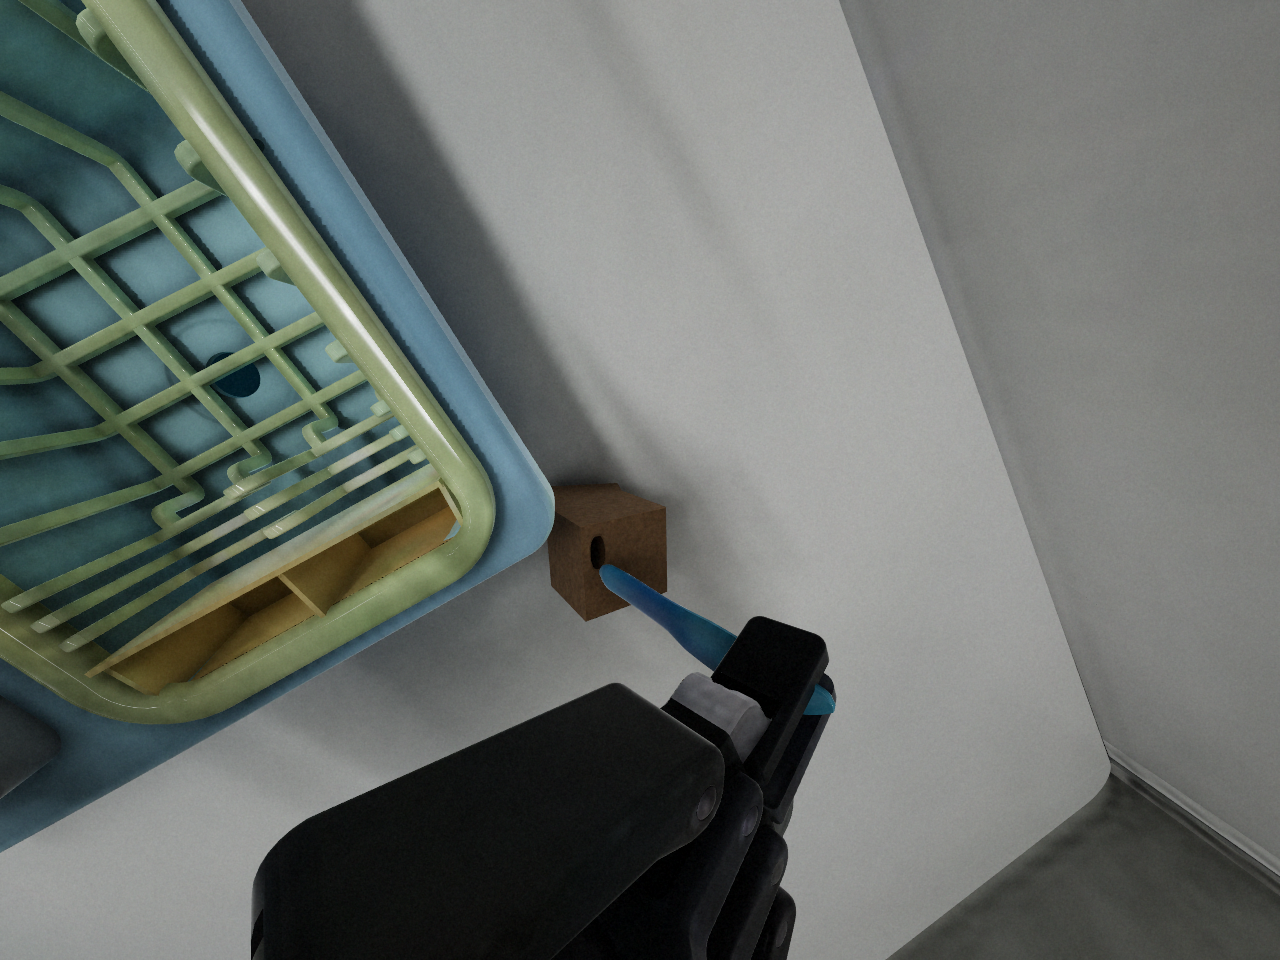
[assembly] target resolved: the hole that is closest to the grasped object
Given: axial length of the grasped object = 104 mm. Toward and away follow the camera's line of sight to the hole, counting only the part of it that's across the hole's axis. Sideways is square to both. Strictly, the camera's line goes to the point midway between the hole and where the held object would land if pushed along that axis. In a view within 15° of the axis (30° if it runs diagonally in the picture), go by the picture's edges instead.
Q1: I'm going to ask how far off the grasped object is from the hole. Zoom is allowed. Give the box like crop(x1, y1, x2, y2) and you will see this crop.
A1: crop(550, 520, 660, 630)
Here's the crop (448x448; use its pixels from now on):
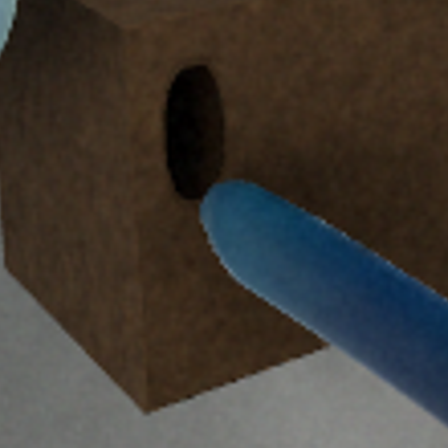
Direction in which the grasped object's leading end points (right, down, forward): [-0.61, -0.17, 0.78]
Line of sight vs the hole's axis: 34.2 deg
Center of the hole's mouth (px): (194, 133)
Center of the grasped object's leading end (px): (208, 209)
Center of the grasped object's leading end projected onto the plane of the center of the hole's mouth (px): (178, 187)
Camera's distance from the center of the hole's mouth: 18.7 cm
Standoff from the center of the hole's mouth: 7.0 mm
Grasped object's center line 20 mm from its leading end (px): (315, 279)
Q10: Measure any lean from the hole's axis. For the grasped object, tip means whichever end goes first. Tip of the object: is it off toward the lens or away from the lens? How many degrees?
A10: Toward the lens, 3.3°
